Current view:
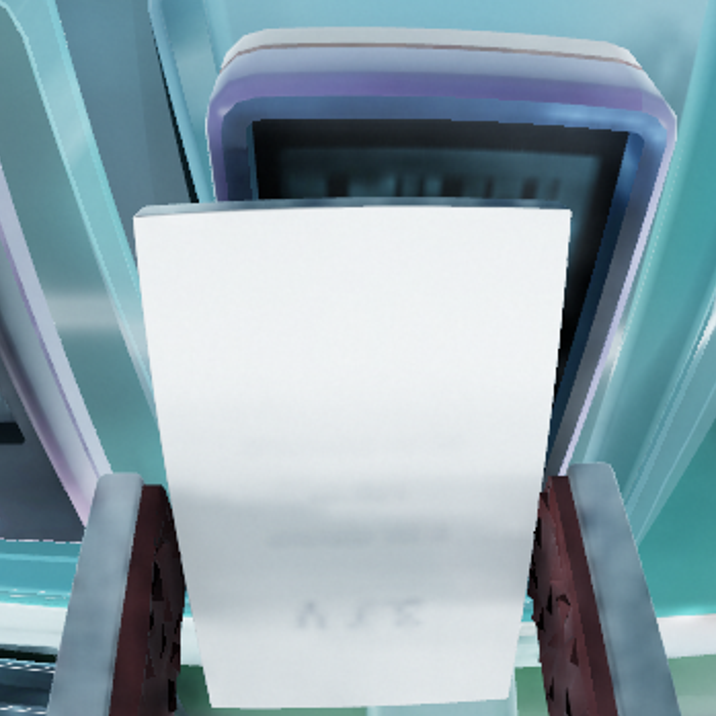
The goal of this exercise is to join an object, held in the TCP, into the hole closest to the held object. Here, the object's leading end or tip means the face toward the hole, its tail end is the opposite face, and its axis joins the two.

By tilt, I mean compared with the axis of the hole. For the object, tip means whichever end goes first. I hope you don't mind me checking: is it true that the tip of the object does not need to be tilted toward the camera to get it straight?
No

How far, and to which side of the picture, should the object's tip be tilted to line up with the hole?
3° to the right

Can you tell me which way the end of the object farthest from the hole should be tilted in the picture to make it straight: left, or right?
Left

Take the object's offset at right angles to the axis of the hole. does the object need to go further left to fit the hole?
no

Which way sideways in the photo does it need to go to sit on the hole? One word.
right

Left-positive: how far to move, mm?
-10 mm
